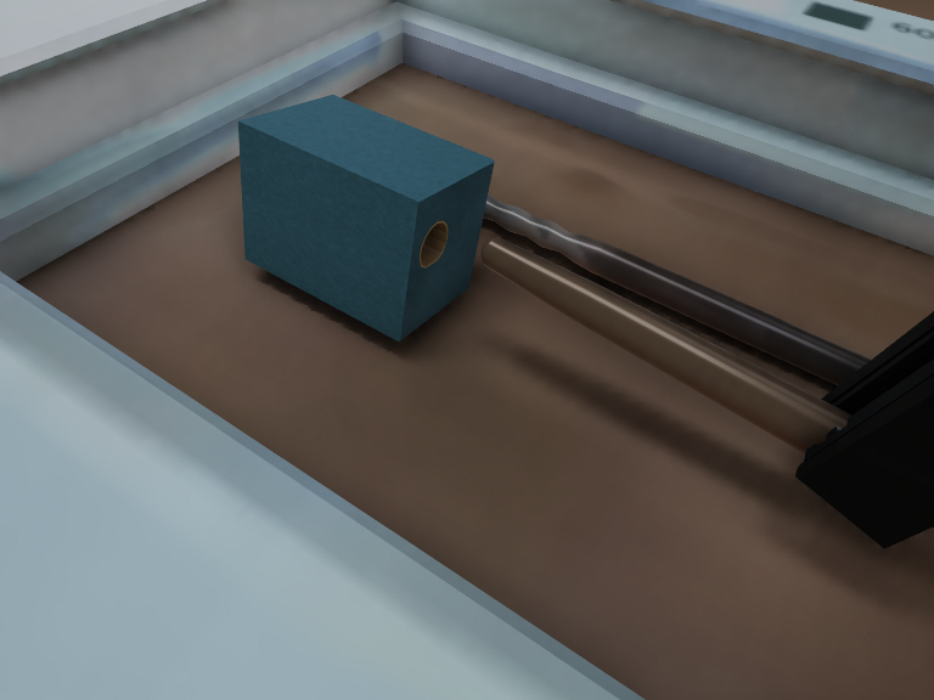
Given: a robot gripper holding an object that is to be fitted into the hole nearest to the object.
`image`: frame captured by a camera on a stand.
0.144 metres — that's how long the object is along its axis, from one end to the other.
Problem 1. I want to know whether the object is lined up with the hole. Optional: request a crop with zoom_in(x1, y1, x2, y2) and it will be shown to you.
zoom_in(400, 170, 650, 420)
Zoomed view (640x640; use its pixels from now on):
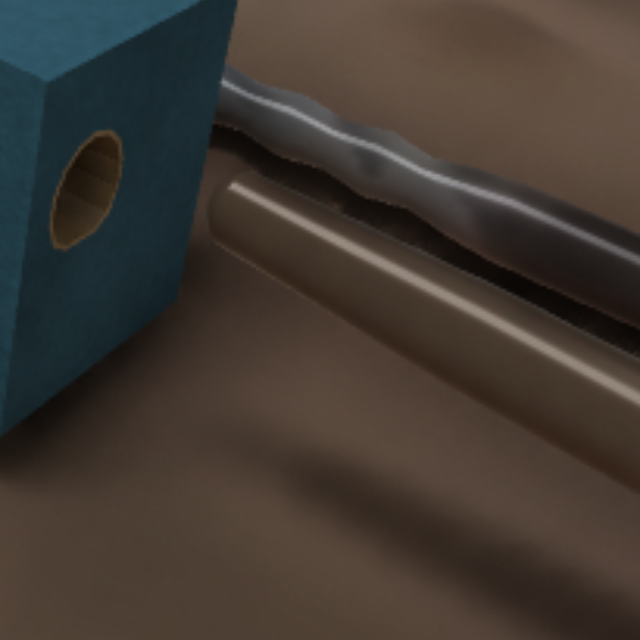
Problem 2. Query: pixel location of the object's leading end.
(215, 197)
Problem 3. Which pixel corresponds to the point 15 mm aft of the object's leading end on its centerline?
(395, 295)
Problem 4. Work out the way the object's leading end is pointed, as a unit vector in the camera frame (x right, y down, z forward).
[-0.83, -0.50, 0.26]
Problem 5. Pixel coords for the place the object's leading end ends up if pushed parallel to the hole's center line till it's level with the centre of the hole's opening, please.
(107, 148)
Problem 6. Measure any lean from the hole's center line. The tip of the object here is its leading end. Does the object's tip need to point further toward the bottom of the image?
Yes
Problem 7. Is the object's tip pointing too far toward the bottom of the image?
No
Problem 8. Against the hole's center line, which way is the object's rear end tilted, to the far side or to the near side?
Far side
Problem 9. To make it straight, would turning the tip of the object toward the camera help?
No
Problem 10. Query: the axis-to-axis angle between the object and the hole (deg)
5
